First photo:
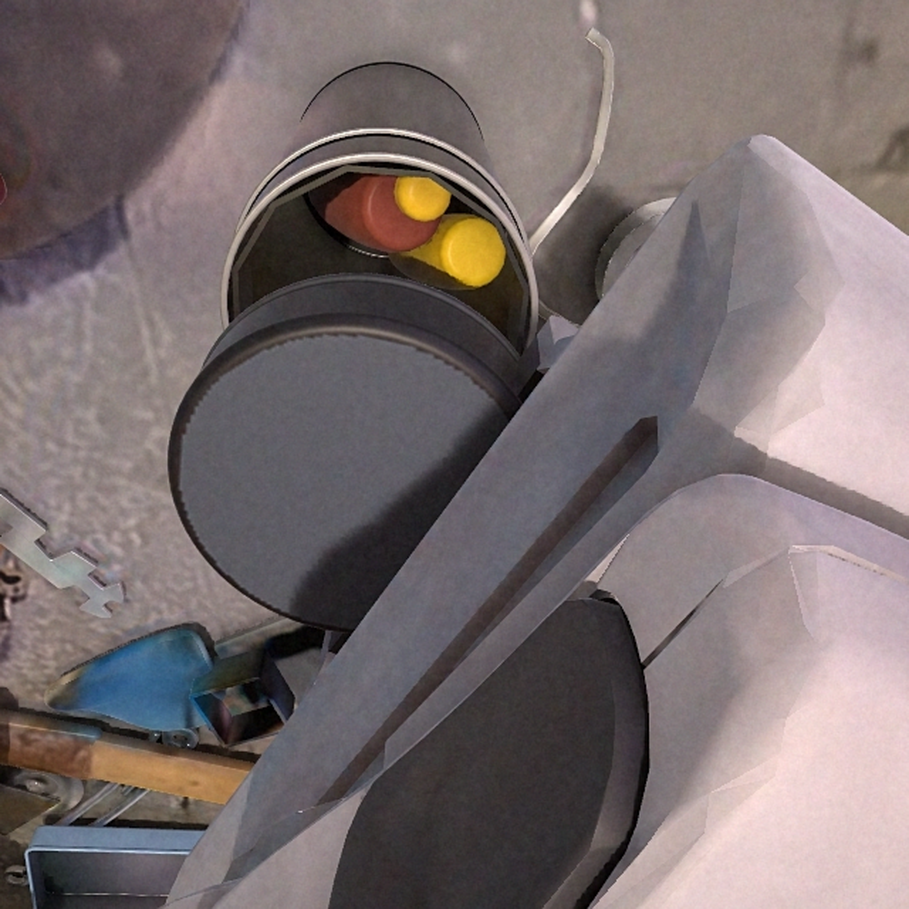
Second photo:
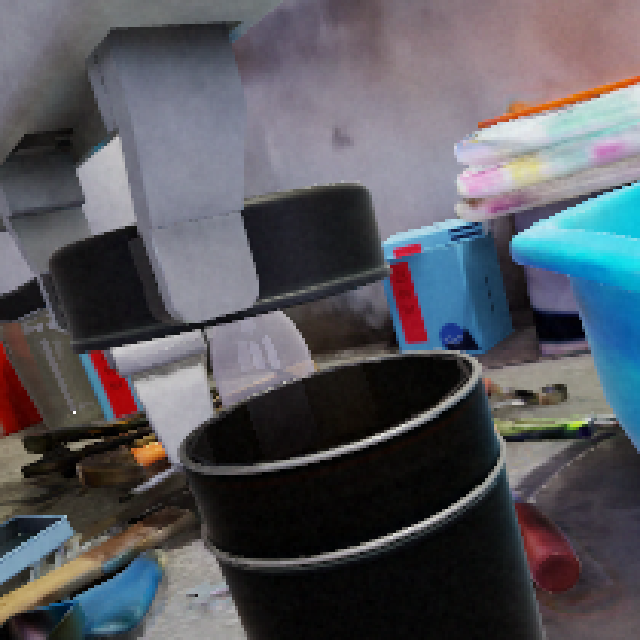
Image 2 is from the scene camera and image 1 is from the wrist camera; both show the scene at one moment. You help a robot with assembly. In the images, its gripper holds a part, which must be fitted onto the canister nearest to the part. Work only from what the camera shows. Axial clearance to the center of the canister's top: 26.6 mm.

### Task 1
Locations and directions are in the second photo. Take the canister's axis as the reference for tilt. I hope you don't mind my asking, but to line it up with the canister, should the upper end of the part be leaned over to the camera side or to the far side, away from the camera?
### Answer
Camera side
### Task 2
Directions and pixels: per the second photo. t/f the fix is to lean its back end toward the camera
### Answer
true
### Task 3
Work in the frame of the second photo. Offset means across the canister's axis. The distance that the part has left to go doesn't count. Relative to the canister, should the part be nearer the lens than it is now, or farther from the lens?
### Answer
Nearer
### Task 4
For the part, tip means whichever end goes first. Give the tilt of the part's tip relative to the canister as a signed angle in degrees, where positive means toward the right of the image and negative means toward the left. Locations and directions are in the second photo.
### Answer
-3°
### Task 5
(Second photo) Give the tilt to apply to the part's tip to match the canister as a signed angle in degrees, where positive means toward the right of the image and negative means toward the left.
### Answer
+3°
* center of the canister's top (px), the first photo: (380, 318)
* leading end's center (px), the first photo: (369, 441)
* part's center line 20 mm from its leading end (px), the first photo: (358, 488)
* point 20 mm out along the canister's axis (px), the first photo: (379, 351)
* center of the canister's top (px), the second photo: (328, 401)
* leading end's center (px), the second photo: (237, 311)
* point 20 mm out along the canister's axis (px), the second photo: (305, 326)
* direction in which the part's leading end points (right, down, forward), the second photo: [0.22, 0.95, 0.23]
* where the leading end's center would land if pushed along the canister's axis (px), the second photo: (268, 406)
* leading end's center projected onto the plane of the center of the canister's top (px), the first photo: (372, 390)
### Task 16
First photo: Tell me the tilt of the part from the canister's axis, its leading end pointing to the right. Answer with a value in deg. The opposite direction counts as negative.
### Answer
5
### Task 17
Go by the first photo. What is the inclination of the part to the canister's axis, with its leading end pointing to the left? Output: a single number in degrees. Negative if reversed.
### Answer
-5
